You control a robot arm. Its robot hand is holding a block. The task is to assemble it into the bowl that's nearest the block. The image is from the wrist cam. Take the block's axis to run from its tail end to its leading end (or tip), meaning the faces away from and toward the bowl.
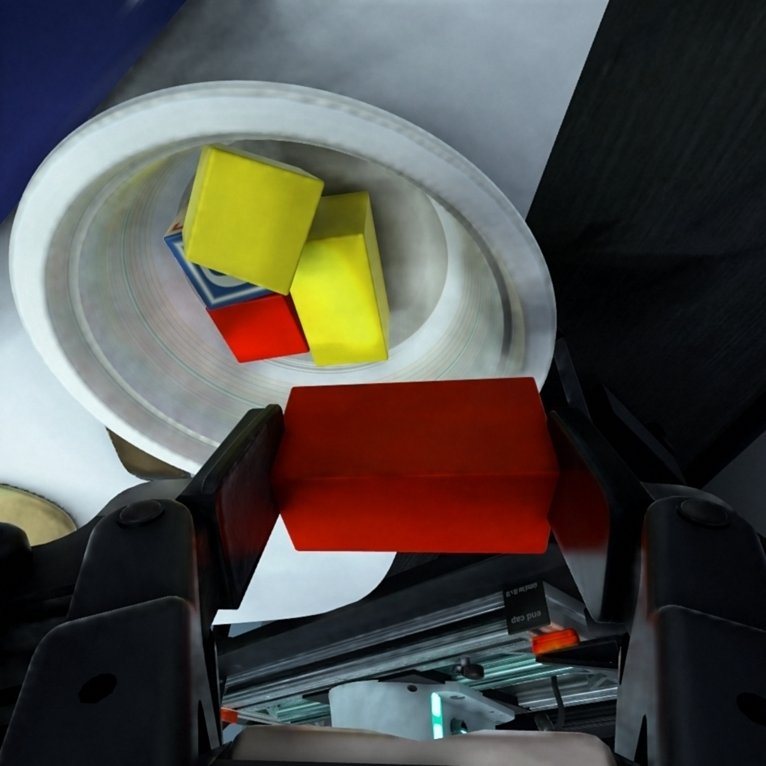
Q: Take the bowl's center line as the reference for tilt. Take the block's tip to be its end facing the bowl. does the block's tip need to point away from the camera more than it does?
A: no
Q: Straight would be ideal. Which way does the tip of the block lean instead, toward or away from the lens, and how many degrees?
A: Away from the lens, 7°
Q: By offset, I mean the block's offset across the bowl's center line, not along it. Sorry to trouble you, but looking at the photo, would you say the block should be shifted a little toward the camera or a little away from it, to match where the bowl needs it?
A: away
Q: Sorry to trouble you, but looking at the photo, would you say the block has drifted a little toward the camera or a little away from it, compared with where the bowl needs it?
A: toward
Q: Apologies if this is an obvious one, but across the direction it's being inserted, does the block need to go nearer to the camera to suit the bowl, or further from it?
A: further
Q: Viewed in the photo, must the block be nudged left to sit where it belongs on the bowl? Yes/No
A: Yes
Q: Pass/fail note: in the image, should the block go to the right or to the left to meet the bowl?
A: To the left
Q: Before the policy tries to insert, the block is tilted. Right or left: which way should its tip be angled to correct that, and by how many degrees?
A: Left, 2 degrees
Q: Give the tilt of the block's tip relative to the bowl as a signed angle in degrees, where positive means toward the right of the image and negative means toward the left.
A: +2°
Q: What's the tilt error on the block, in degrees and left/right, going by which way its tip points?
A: 2° right
